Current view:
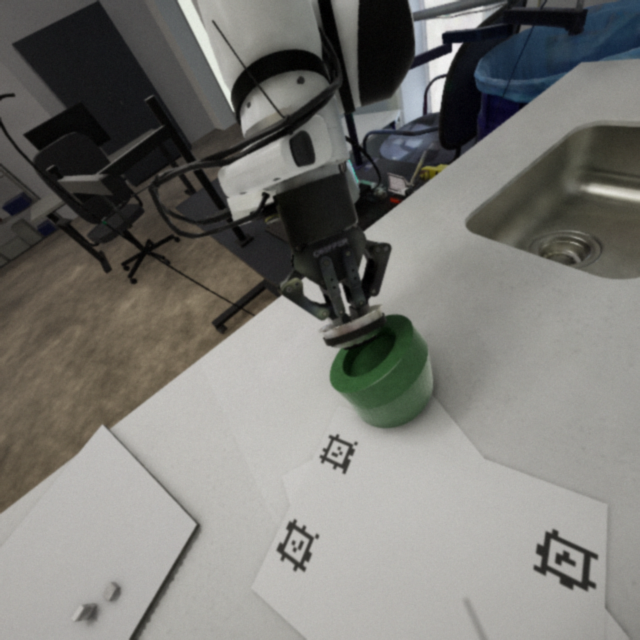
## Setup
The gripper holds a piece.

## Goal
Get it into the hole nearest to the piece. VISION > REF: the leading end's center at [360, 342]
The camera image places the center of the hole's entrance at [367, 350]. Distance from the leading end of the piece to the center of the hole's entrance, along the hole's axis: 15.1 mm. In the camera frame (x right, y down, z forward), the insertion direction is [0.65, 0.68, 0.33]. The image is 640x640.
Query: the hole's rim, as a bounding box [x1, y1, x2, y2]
[342, 326, 395, 376]

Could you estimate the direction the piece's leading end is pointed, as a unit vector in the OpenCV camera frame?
[0.40, 0.92, 0.08]

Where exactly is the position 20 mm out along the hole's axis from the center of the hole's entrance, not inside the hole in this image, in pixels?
[357, 339]

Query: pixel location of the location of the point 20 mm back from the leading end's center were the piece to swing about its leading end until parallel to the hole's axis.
[349, 330]

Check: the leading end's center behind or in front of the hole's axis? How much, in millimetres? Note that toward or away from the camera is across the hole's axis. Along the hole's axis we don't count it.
Can't tell exactly from this view: probably between 3.0 mm in front and 7.0 mm behind. A closer look or another angle would help.

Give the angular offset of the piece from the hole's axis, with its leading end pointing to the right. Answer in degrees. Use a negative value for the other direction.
-20

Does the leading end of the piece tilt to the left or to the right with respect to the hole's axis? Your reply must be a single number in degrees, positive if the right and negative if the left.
-20

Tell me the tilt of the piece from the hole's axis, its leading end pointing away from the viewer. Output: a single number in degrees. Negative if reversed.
-16
